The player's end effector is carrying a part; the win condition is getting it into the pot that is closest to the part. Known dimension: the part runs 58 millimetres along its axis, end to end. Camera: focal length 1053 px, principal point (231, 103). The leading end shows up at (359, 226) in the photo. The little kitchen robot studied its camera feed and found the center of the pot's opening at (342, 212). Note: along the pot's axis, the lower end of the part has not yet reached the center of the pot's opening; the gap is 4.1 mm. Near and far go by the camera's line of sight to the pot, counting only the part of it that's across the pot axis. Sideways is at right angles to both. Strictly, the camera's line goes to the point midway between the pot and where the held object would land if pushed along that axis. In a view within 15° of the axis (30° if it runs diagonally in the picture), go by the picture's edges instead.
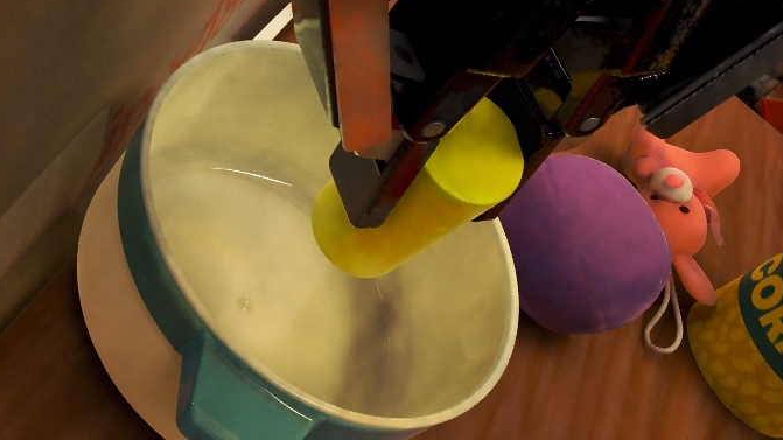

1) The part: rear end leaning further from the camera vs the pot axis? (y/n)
No
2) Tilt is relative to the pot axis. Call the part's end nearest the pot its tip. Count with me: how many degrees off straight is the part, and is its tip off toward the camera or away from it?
15 degrees, away from the camera.
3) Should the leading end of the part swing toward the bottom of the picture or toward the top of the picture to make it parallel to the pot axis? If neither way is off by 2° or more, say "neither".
Down
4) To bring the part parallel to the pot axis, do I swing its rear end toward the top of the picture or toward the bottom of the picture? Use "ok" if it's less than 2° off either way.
Up
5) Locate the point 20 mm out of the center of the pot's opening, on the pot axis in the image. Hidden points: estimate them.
(382, 174)
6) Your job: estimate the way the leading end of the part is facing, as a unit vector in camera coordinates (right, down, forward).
[-0.34, 0.42, 0.84]
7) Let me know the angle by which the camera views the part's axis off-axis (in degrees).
33°
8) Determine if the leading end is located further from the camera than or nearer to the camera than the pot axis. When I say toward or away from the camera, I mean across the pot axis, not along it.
Nearer
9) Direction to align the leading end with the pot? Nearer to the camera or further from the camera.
Further
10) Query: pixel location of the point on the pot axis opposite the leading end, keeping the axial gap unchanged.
(350, 204)
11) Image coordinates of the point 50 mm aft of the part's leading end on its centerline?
(452, 158)
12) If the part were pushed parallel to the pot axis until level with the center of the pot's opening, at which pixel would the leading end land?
(350, 234)
